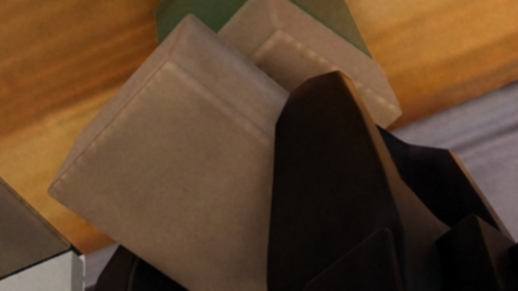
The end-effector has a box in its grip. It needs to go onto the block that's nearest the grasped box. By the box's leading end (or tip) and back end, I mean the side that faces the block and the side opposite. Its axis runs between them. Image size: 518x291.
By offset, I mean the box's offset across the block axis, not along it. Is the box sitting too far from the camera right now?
Yes
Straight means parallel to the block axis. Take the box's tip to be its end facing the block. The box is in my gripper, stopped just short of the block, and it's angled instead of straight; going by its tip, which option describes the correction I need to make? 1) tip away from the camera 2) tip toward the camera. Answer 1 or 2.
2
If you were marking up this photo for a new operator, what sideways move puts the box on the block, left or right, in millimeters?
Right, 3 mm
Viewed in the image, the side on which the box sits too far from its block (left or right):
Left
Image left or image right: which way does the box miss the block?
Image left
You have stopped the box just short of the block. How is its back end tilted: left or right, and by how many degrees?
Left, 13°
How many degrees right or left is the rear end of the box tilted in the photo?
13° left.
